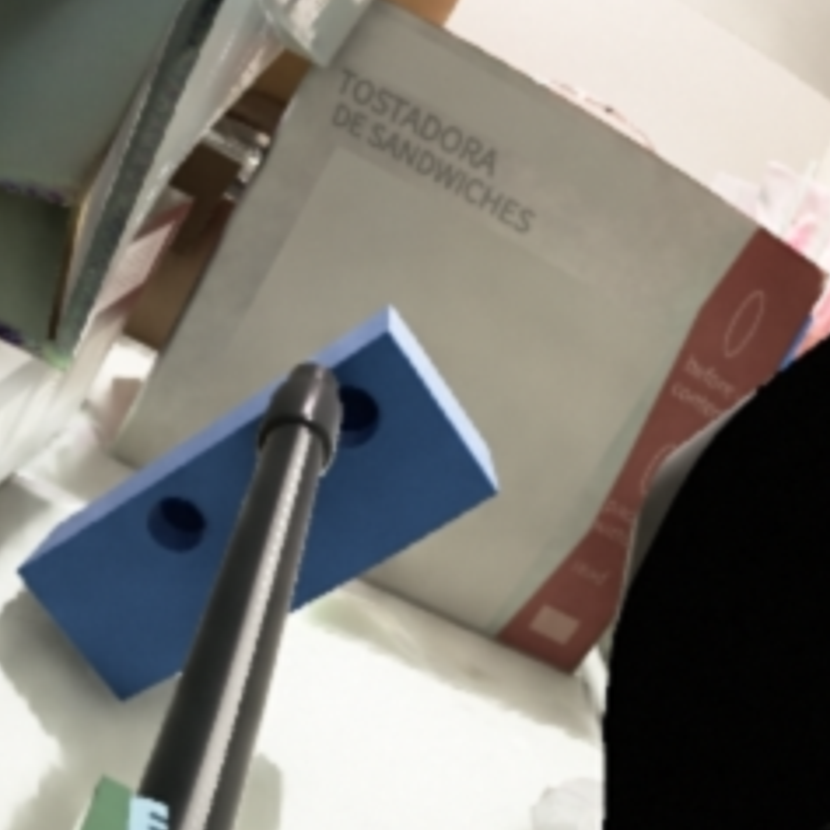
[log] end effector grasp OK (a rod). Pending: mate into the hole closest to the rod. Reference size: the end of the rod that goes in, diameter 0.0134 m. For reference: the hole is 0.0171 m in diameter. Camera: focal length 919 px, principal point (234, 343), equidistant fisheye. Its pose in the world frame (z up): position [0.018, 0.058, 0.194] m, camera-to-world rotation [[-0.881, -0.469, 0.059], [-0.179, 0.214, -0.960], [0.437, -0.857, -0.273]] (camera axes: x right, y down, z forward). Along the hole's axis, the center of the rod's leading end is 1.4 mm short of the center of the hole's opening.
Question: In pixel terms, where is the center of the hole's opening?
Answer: (347, 417)
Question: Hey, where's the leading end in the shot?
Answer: (312, 384)
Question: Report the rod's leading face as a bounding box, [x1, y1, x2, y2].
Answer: [287, 360, 338, 407]
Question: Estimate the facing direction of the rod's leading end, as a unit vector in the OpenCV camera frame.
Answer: [0.18, -0.34, 0.92]
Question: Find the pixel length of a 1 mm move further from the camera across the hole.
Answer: 3.6
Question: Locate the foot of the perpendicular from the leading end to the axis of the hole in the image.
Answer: (347, 418)
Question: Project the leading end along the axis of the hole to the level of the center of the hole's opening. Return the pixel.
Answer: (313, 382)
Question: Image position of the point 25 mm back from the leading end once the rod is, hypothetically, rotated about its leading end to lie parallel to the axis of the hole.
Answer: (302, 411)
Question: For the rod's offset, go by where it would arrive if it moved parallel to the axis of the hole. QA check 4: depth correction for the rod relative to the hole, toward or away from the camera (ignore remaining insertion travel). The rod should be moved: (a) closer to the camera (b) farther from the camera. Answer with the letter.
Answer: b
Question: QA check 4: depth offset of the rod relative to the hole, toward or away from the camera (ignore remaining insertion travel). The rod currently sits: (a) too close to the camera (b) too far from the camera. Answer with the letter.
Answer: a
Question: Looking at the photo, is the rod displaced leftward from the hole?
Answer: Yes
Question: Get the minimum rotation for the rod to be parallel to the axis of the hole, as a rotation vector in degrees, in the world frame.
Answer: [7, 0, -3]
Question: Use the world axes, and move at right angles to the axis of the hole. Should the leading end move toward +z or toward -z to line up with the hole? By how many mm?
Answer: 4 mm -z
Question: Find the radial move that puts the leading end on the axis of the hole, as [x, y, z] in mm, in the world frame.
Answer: [-12.5, 0.0, -4.0]
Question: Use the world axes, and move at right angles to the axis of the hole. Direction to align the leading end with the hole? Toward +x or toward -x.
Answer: -x
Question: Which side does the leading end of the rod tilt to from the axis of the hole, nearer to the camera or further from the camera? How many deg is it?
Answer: 7 deg nearer
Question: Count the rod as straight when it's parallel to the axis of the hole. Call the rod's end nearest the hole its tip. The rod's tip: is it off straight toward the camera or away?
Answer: Toward, by 7°.
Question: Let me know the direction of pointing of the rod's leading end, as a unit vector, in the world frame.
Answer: [0.05, -0.99, 0.12]
